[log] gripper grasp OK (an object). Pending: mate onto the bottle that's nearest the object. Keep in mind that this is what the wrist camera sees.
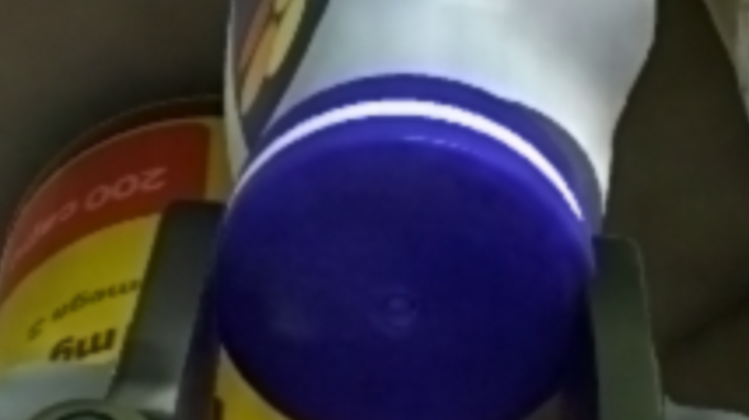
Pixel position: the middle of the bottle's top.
[462, 220]
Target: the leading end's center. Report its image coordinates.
[411, 231]
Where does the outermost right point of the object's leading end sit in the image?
[590, 220]
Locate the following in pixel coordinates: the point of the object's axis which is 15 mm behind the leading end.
[401, 307]
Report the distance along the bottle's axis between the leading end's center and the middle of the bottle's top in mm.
4 mm
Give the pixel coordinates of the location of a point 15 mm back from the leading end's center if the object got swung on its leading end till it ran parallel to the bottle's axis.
[418, 309]
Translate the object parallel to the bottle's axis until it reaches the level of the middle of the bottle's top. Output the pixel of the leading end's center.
[409, 211]
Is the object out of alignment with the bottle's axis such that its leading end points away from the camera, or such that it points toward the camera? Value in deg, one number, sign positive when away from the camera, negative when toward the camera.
2
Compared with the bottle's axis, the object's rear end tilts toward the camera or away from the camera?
toward
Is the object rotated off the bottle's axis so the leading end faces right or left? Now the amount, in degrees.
right, 7°
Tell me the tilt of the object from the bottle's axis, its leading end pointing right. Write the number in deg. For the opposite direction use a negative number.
7
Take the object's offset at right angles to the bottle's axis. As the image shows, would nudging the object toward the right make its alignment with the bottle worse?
No
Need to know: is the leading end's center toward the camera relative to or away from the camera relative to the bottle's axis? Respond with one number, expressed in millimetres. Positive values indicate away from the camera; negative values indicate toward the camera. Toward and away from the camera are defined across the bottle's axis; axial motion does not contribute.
-2
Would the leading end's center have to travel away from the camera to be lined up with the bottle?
yes
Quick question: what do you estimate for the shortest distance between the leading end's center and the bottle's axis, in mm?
6 mm
